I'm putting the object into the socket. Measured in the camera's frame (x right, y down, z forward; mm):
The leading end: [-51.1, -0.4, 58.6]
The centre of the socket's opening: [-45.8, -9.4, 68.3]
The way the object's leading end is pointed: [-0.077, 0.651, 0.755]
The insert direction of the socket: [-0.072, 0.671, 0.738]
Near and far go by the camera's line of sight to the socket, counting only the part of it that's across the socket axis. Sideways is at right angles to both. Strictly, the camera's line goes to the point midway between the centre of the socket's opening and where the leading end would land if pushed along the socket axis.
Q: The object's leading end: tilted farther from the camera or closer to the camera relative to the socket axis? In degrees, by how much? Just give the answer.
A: 1 deg farther
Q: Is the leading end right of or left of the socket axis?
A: Left
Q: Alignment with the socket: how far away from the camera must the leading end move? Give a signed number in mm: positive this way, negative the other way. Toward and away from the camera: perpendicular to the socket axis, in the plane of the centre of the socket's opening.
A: 6
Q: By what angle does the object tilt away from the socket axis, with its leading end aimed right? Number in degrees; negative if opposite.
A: 1
